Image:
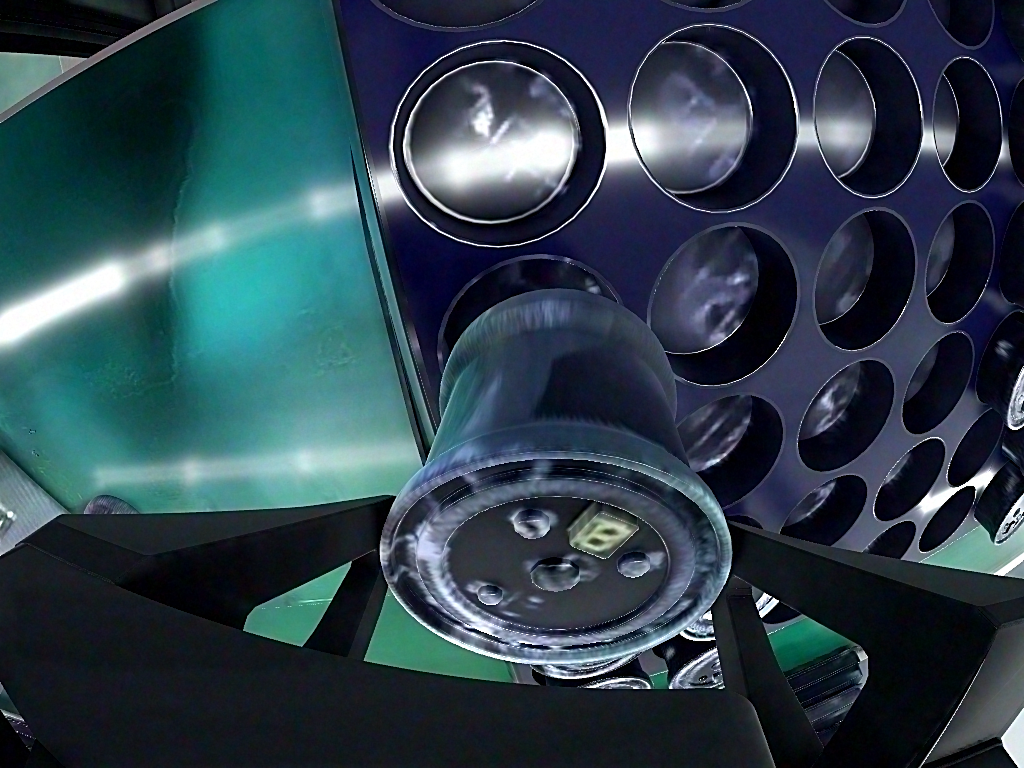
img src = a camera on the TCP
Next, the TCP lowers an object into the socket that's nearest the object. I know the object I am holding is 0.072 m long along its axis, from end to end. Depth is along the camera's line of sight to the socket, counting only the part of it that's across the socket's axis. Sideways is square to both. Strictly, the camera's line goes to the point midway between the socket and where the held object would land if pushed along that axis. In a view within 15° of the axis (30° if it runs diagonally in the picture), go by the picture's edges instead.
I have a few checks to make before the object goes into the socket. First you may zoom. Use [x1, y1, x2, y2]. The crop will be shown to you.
[300, 100, 830, 630]
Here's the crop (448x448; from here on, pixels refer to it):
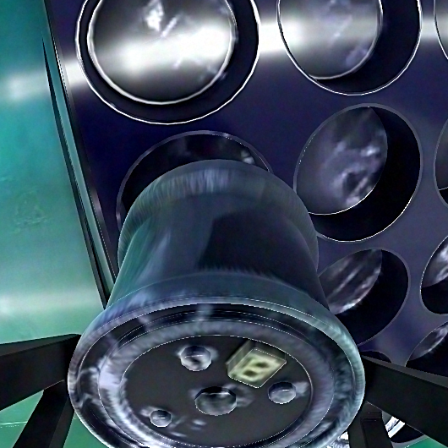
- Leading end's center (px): (218, 248)
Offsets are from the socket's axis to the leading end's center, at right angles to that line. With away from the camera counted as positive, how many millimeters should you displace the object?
3.5 mm
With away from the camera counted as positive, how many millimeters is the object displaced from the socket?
-3.5 mm
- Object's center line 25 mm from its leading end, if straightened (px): (233, 285)
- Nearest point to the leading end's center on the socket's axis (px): (218, 256)
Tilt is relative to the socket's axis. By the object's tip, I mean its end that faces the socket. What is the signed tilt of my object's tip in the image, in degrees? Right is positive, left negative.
12.0°
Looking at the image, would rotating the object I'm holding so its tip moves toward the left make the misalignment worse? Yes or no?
No
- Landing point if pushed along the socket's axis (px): (199, 201)
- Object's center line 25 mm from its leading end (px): (217, 290)
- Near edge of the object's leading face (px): (183, 163)
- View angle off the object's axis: 32.5 degrees
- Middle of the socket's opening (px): (199, 209)
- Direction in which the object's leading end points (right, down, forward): [0.08, -0.52, 0.85]
